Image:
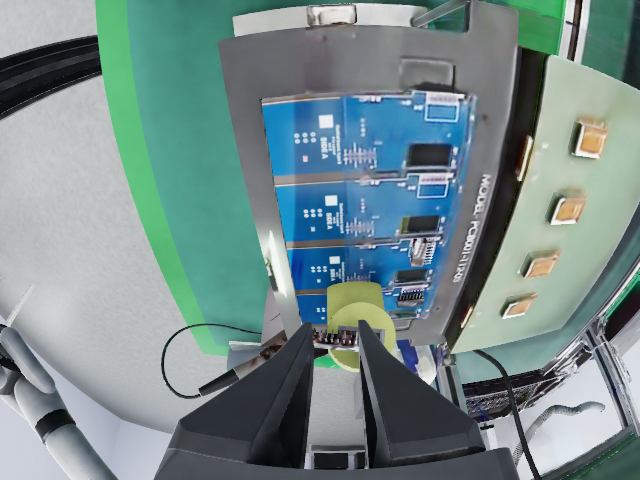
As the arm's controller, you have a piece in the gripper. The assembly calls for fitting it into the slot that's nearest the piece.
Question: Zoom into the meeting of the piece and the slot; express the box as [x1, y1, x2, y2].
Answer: [250, 270, 410, 430]
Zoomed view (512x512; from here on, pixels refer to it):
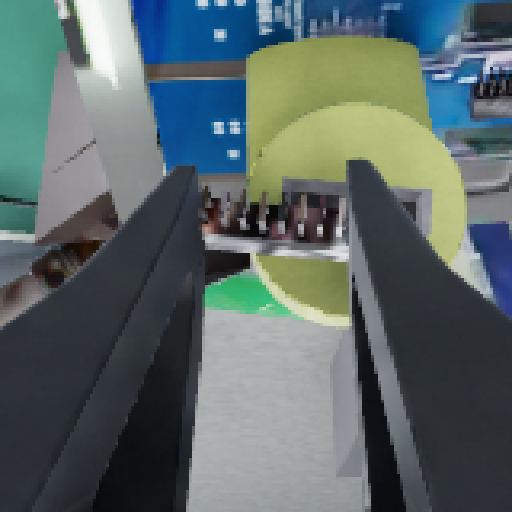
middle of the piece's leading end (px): (276, 238)
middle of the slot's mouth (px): (356, 207)
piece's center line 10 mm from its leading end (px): (273, 218)
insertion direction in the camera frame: [0.06, 0.50, 0.86]
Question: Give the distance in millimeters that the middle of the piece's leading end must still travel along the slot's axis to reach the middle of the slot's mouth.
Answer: Can't tell exactly from nearly end-on: roughly 23 to 40 mm. A look from the side would help.
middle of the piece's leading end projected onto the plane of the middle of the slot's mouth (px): (278, 265)
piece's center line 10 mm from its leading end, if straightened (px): (275, 226)
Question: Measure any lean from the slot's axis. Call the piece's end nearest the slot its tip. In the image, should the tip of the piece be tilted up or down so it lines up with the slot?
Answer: up
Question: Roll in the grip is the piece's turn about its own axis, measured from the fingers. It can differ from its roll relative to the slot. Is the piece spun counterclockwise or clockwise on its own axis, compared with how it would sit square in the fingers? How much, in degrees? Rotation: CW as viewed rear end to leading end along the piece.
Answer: 7° clockwise
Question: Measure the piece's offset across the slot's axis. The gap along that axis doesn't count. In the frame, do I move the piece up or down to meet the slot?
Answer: up
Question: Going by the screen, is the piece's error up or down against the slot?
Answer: The error is down on the screen.
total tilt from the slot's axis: 6°
